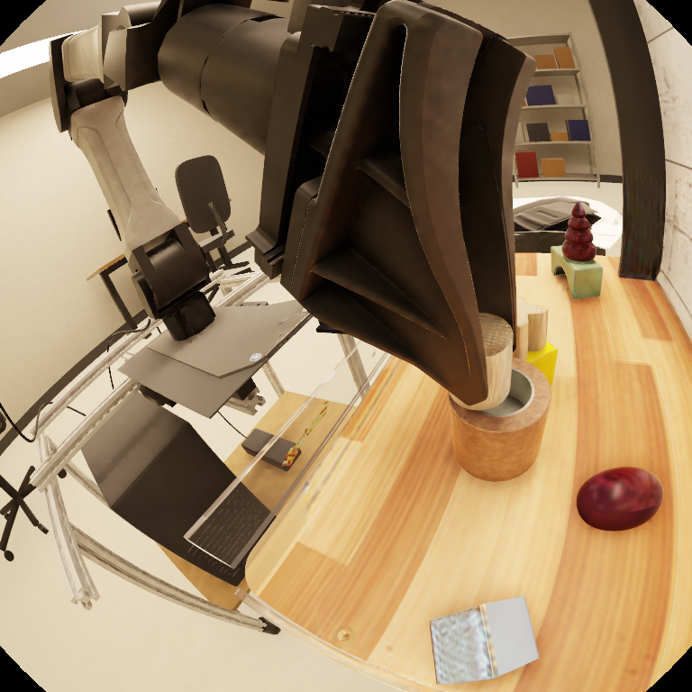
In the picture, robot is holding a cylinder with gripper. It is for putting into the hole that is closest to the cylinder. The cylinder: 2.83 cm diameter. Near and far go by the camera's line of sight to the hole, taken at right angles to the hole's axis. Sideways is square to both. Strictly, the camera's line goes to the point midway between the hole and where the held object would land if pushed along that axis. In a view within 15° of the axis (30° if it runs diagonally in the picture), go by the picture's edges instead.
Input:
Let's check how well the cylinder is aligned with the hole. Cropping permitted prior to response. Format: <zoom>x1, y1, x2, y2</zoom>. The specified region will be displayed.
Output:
<zoom>380, 290, 580, 490</zoom>
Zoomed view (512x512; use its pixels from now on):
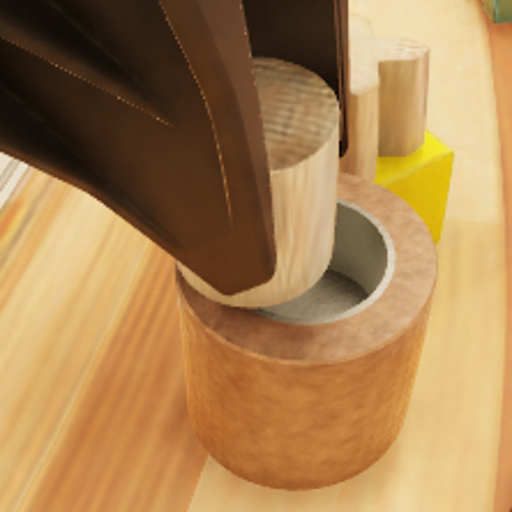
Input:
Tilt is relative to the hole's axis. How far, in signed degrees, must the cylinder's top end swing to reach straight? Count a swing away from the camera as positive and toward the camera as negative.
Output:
+4°
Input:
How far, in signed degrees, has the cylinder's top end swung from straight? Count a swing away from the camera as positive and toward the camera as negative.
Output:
-4°
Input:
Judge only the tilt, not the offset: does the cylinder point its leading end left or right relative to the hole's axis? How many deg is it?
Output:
1 degree left
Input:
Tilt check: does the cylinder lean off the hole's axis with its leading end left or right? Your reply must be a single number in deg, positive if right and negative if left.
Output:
-1
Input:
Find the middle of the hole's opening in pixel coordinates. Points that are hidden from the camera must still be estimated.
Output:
[306, 254]
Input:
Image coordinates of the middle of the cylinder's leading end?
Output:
[253, 244]
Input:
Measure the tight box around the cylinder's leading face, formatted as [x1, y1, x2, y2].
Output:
[175, 187, 332, 309]
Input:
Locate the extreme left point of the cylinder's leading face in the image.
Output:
[175, 245]
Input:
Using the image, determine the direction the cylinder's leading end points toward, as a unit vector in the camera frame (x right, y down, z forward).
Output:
[0.31, 0.75, 0.58]
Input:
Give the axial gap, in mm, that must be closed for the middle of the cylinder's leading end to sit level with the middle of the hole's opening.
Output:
3.2 mm
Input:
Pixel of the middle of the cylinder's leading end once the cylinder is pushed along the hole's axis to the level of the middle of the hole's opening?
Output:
[254, 257]
